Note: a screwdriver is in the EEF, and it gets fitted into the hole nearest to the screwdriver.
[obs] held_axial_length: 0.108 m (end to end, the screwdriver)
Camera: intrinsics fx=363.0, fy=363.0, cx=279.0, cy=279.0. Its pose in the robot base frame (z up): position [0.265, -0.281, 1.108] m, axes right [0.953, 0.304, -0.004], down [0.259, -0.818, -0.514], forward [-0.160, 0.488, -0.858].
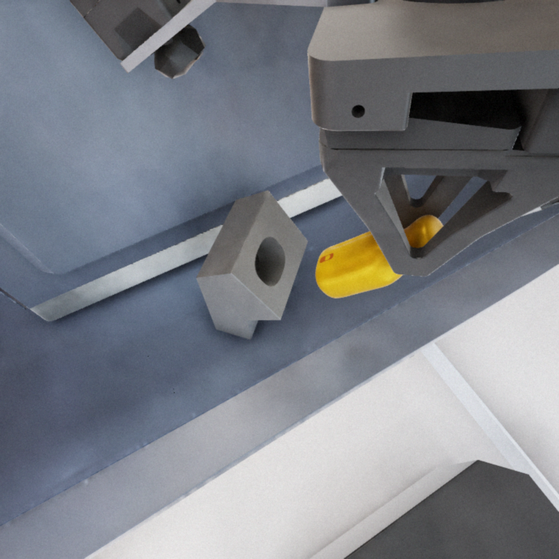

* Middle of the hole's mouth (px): (270, 261)
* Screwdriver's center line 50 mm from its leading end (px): (413, 246)
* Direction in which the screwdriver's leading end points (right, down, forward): [-0.67, 0.24, 0.71]
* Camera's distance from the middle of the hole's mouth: 20.9 cm
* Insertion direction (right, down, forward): [-0.78, 0.08, 0.62]
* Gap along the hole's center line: 31.3 mm
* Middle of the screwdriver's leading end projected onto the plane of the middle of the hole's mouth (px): (282, 279)
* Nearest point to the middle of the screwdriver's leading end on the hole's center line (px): (316, 254)

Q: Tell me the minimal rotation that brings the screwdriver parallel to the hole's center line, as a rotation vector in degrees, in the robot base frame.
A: [2, 12, -3]

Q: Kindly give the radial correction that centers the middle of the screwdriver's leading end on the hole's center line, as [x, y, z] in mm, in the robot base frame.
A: [-7.7, 3.1, 11.2]

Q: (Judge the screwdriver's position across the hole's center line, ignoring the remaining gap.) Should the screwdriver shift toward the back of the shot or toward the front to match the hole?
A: Toward the front

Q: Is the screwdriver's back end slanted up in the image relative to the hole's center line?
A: Yes

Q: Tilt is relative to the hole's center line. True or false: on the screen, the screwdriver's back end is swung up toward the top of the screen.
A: True

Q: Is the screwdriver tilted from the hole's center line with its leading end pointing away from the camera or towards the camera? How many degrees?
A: Away, 7°

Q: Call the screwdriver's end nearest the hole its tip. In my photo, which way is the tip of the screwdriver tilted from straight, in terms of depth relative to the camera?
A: Away from the camera

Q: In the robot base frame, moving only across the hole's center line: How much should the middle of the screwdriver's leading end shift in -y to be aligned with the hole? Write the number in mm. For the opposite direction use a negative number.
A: -3.1
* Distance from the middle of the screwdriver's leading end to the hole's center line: 14.0 mm
